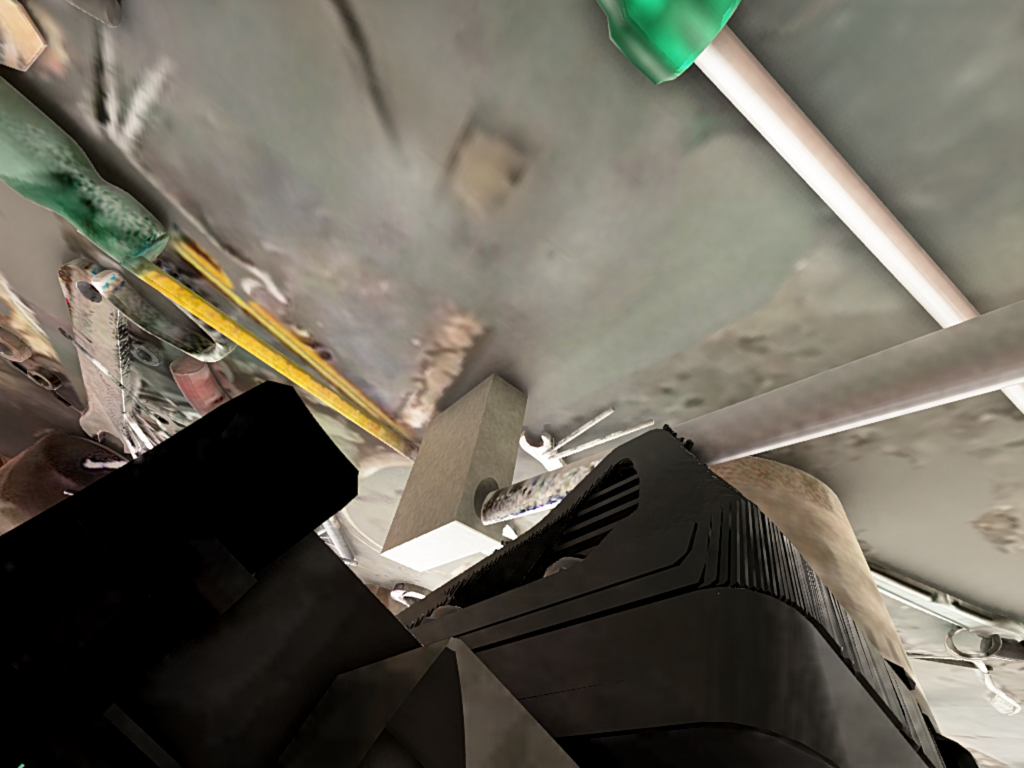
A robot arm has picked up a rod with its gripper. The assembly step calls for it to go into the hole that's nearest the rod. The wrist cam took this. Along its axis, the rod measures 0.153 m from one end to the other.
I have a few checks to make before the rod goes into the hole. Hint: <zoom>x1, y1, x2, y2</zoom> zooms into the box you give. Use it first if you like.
<zoom>420, 430, 590, 600</zoom>
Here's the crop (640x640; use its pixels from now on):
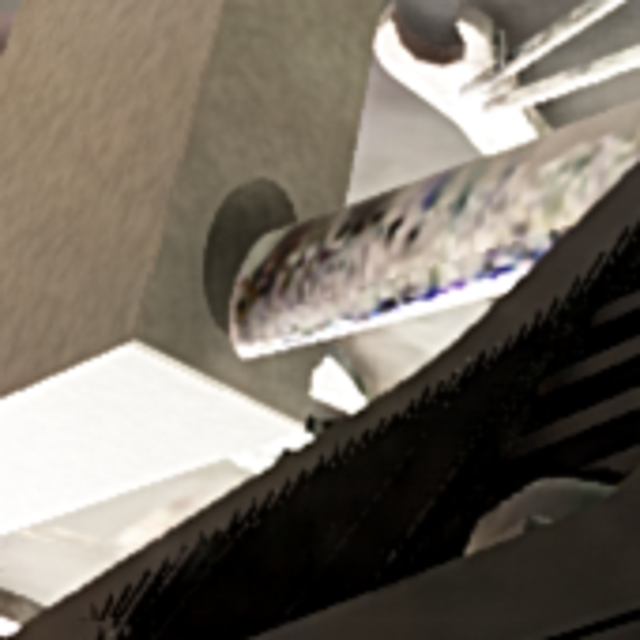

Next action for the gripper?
Swing the rod's tail end 3° toward the top of the picture and 6° further from the camera, pivoting on its leading end. Shift the rod 4 mm toward the top of the picture and 2 mm further from the camera. Then push it straight in.
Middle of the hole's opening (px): (253, 256)
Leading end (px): (258, 294)
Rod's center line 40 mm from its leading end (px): (523, 211)
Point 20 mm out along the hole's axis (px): (380, 196)
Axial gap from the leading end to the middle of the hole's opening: 1 mm
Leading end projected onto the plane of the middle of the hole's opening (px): (249, 298)
